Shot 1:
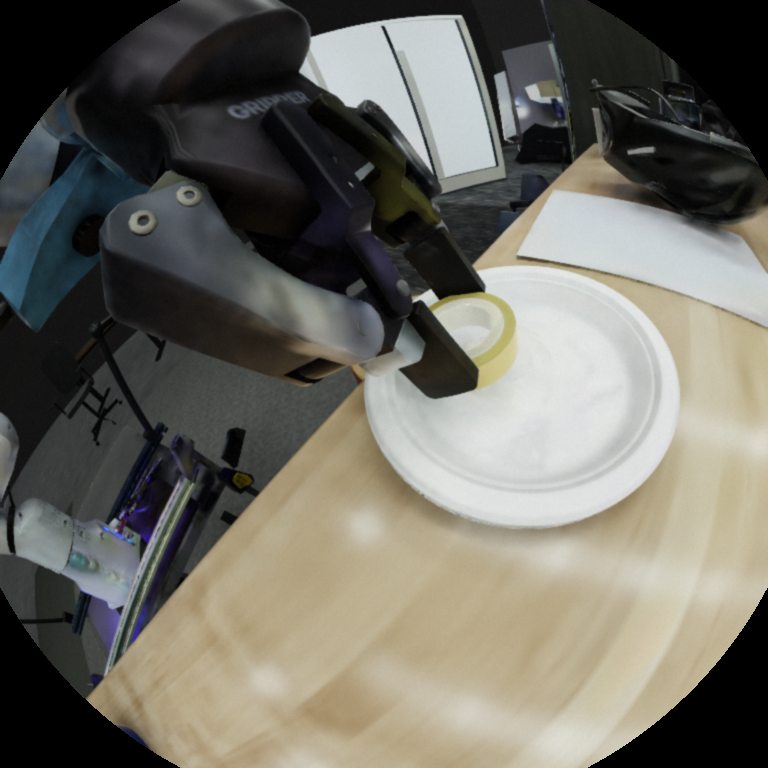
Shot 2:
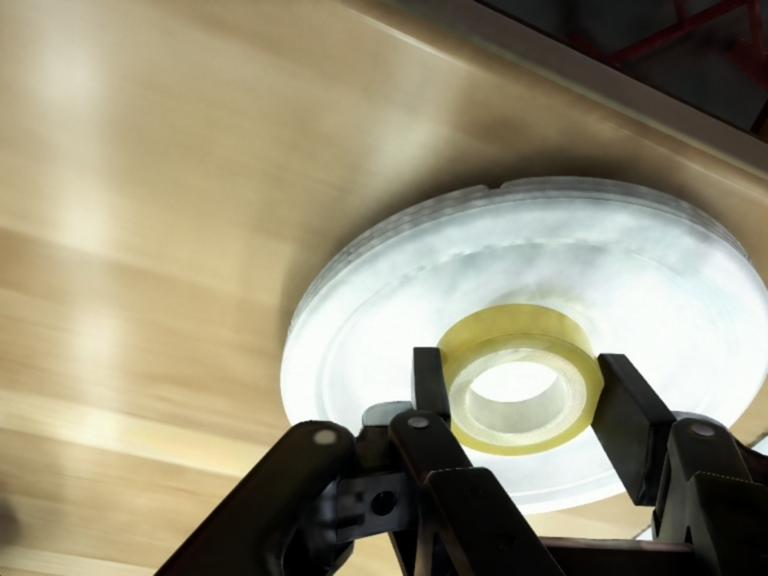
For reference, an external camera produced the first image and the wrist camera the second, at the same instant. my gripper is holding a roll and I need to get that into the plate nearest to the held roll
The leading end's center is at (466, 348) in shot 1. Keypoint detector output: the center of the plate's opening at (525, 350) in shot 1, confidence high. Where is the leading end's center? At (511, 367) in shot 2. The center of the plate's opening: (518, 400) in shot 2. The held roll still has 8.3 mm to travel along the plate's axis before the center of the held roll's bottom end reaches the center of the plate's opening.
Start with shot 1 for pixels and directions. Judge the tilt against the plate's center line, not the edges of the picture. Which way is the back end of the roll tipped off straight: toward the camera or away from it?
The back end is tipped toward the camera.
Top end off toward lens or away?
toward
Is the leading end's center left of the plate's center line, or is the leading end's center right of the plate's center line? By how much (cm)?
left, 2.64 cm
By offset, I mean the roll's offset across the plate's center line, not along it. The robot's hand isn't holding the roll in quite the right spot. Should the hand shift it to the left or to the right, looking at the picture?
It should shift it to the right.
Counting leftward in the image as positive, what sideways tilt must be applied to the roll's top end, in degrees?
-7°
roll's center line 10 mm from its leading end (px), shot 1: (460, 331)
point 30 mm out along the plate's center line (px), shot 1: (526, 295)
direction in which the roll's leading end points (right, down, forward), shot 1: [0.43, 0.58, 0.70]
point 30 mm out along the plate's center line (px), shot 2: (537, 484)
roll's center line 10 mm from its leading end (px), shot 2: (515, 392)
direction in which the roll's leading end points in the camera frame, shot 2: [0.04, -0.57, 0.82]
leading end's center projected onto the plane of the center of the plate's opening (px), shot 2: (506, 346)
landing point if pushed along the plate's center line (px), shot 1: (468, 361)
